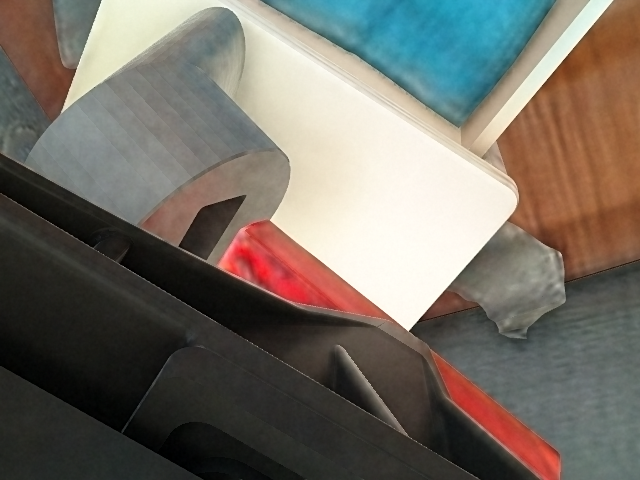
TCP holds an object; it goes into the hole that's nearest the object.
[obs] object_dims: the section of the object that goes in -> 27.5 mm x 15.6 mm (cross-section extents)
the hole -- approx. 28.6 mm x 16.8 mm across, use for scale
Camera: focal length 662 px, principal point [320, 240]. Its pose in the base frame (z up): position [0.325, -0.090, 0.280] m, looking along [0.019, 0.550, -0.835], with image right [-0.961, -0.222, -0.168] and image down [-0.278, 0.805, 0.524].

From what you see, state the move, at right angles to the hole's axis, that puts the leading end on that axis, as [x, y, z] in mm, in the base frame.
[-0.1, 2.1, -1.5]
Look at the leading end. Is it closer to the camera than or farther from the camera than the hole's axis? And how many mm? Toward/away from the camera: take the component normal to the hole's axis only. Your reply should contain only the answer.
closer, 2.5 mm
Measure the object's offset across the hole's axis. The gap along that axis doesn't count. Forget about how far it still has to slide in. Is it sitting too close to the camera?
Yes
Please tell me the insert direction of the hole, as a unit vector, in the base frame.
[0.84, -0.28, -0.46]
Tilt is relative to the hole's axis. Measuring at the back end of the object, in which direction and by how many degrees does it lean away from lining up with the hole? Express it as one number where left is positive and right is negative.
-8°
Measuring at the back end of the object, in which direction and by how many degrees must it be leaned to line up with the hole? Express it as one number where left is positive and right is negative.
+8°
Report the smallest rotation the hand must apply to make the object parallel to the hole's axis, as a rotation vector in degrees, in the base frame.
[1, 8, -4]
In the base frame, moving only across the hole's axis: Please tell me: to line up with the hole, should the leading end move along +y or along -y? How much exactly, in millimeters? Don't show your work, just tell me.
+y, 2.1 mm
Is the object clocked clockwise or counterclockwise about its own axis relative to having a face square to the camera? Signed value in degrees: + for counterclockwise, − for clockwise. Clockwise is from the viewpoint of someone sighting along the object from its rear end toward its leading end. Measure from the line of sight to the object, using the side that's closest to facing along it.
27
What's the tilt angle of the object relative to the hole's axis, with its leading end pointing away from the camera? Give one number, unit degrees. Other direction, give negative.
-4
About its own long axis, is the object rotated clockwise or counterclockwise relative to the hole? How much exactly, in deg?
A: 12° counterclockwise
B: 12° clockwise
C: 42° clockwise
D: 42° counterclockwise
B
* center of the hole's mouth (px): [201, 240]
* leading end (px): [225, 265]
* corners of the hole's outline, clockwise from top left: [200, 207], [248, 193], [201, 268], [154, 287]
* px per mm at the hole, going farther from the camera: 1.5
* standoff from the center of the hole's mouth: 9.8 mm
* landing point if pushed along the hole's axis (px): [199, 236]
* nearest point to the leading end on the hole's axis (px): [226, 268]
